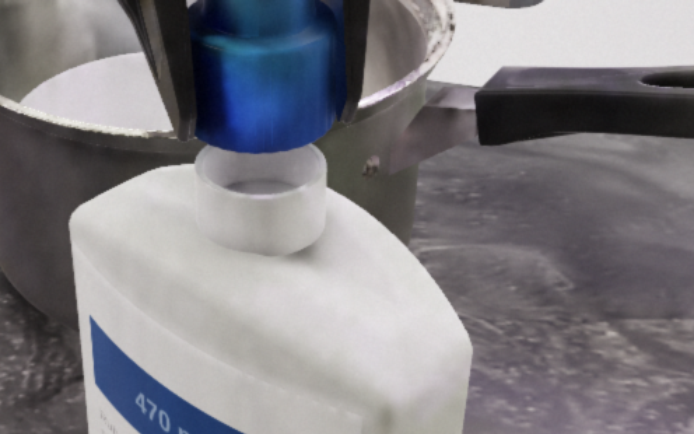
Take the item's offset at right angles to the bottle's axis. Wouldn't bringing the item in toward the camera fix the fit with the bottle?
Yes
